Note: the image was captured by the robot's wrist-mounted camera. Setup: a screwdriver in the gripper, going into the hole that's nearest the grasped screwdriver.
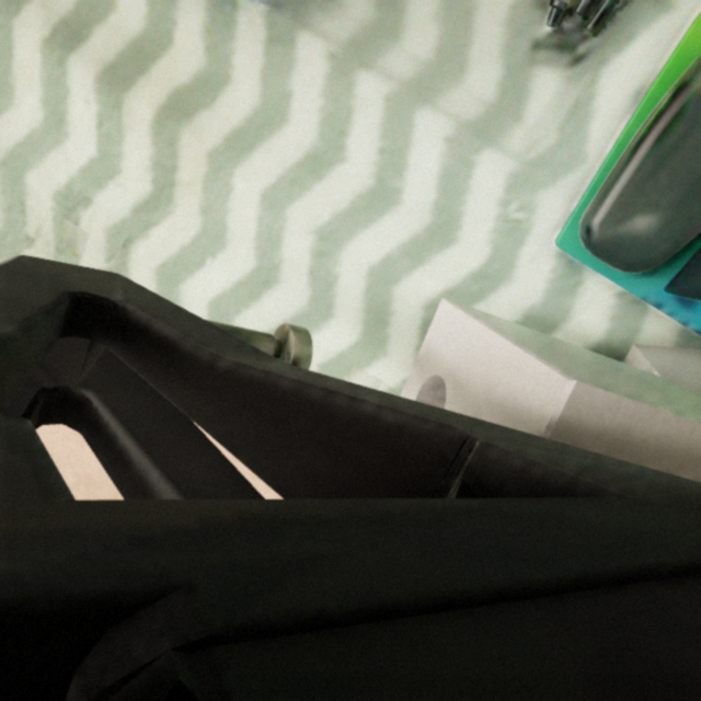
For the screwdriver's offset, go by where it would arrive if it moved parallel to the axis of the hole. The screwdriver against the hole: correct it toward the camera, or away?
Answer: toward the camera
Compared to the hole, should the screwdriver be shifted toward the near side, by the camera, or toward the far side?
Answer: Toward the near side, 0.8 mm.
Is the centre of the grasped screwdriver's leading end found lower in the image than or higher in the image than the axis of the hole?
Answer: Higher
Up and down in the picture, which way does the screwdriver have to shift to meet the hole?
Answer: Down
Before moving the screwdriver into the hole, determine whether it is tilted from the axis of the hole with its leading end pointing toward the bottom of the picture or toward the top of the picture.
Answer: Up
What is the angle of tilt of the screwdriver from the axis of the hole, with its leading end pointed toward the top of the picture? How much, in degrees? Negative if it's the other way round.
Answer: 5
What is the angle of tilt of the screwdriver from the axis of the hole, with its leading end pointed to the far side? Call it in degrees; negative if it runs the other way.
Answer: 11
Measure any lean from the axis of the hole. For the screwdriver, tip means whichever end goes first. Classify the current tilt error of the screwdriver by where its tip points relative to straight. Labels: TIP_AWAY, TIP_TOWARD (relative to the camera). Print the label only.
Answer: TIP_AWAY
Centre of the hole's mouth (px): (428, 406)
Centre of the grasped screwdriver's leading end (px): (301, 357)
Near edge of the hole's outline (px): (443, 410)
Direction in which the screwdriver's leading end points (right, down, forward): [0.84, 0.18, 0.51]
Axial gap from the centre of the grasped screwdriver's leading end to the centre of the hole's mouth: 24.5 mm
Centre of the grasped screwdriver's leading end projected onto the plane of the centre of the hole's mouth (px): (429, 396)
